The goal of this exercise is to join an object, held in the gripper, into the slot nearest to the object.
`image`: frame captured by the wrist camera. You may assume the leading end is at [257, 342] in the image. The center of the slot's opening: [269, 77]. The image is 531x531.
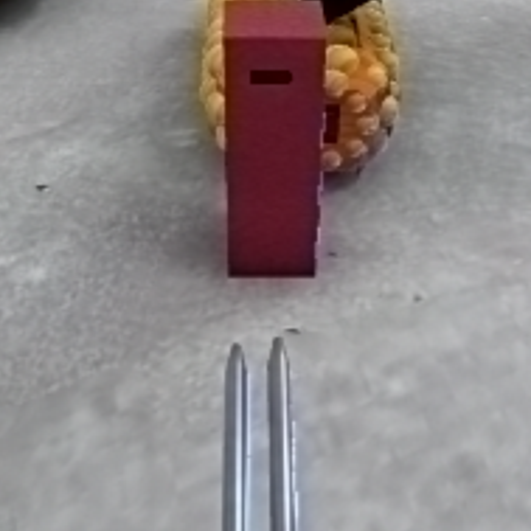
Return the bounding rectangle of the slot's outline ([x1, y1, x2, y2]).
[246, 70, 292, 84]

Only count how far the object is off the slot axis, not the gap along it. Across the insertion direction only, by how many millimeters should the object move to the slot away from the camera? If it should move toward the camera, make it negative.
+2.0 mm

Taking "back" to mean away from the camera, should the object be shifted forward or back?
back

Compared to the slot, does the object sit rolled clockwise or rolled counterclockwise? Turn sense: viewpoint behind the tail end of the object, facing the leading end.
counterclockwise

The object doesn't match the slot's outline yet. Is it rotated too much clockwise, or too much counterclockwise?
It's rotated too much counterclockwise.

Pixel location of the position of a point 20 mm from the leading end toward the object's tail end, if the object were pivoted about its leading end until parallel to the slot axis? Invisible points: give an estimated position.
[258, 416]

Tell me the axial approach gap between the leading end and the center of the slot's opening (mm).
118.0

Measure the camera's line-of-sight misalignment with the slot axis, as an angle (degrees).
26

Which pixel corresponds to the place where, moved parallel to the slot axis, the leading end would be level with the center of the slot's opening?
[250, 71]

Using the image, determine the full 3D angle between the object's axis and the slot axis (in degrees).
1
